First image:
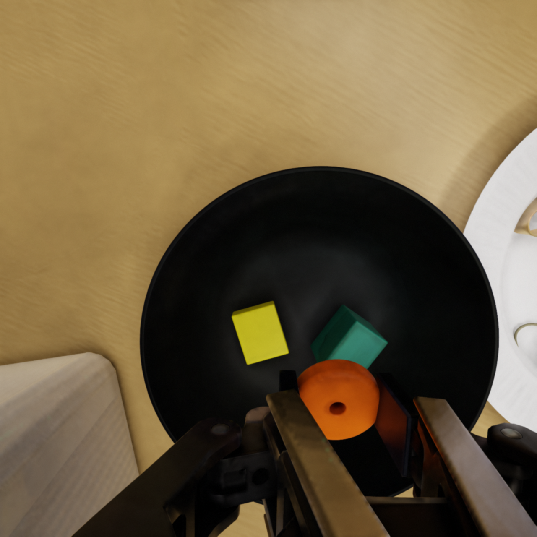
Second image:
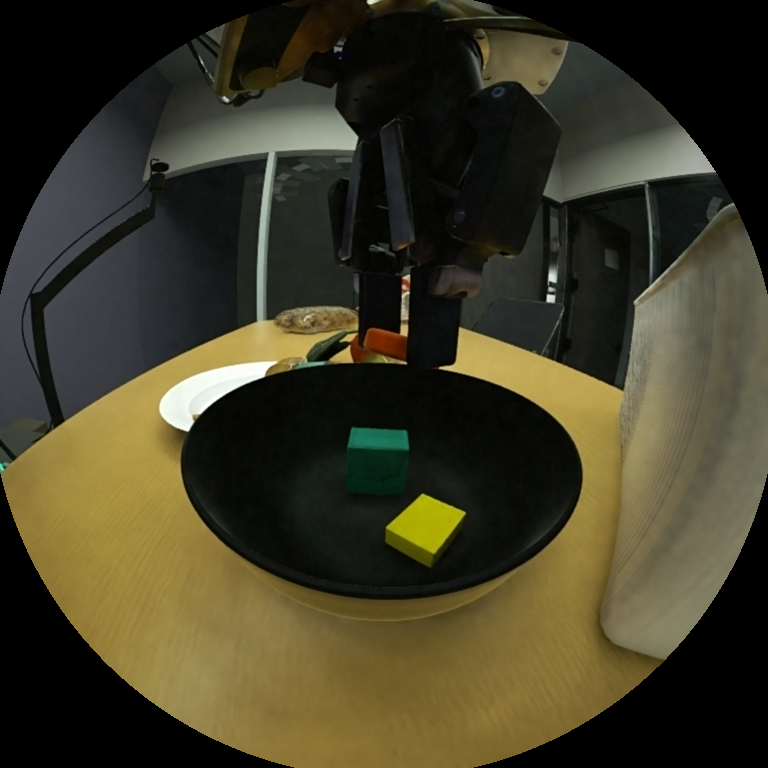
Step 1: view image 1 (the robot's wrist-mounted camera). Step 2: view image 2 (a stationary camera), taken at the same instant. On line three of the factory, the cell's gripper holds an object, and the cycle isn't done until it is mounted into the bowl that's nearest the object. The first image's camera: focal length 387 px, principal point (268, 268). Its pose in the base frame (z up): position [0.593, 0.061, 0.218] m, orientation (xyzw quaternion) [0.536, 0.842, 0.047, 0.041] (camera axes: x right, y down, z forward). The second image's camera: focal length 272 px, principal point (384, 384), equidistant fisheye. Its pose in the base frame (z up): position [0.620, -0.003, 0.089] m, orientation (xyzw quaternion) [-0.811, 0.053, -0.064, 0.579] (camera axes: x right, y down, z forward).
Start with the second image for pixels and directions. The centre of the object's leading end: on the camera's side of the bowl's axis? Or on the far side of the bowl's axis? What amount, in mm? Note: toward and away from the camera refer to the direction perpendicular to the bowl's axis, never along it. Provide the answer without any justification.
10.8 mm to the far side

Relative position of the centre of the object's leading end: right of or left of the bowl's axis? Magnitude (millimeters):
6.1 mm right

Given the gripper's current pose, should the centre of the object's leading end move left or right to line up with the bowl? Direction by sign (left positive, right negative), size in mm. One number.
6.1

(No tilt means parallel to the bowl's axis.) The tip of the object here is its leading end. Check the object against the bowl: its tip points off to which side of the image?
Left

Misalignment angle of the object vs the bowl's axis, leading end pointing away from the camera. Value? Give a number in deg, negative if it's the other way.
-10
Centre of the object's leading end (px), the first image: (334, 392)
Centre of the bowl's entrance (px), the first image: (317, 350)
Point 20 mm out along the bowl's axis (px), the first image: (322, 365)
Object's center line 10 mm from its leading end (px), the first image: (337, 409)
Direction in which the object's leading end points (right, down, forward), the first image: [0.01, -0.40, 0.92]
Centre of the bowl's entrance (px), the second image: (384, 409)
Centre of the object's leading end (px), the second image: (401, 359)
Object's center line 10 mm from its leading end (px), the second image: (407, 337)
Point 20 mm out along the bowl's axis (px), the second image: (386, 365)
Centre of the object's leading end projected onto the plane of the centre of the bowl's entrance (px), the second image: (398, 401)
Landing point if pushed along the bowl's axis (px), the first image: (327, 373)
